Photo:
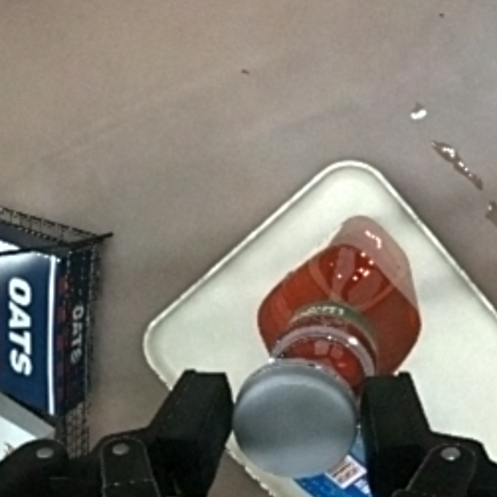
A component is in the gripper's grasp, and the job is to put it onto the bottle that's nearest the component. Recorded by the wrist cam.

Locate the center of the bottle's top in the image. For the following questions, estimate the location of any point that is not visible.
[315, 392]
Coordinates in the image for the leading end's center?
[296, 413]
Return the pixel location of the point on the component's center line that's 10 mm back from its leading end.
[294, 428]
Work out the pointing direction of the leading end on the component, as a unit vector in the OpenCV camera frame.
[0.02, -0.10, 1.00]
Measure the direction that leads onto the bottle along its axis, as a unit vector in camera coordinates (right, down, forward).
[0.13, -0.05, 0.99]
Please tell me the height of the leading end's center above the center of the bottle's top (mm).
15.2
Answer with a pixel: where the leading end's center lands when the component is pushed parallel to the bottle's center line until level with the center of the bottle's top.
[303, 394]
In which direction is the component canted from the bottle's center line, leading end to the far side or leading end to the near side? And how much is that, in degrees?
0°
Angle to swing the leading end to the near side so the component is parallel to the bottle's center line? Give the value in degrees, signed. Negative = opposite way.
0
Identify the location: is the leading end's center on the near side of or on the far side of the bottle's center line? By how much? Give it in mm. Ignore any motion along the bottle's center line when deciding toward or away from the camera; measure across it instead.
2.3 mm to the far side
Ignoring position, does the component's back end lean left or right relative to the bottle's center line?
right
